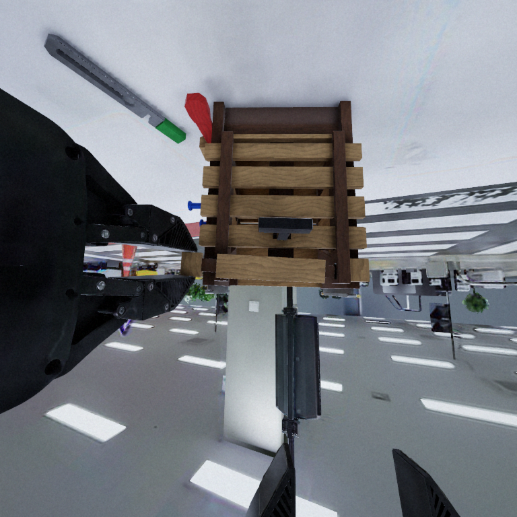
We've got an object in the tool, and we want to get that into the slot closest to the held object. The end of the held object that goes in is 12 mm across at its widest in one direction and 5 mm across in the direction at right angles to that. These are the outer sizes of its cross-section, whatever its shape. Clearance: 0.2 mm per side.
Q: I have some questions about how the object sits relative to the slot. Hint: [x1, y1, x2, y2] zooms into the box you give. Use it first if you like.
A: [280, 220, 380, 320]
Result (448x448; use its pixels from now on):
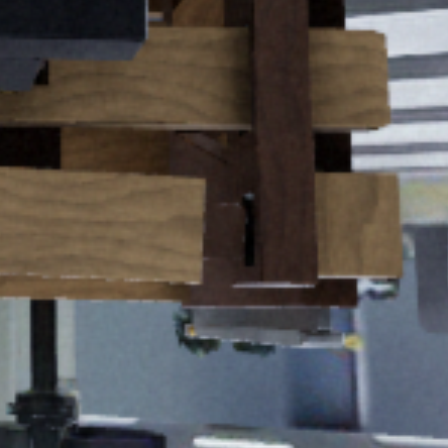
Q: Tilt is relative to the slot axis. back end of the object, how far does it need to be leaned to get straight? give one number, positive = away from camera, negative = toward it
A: +6°
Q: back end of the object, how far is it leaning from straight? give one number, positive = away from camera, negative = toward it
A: -6°
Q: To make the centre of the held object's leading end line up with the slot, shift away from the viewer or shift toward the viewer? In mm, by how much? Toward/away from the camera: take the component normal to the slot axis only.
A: 2.5 mm away
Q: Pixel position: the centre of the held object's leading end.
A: (242, 232)
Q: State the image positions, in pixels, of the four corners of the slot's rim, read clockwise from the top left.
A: (242, 198), (251, 194), (253, 262), (244, 264)
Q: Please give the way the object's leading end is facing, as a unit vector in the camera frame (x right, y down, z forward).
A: [1.00, 0.06, 0.07]
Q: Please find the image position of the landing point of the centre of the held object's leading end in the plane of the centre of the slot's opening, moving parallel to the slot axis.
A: (252, 232)
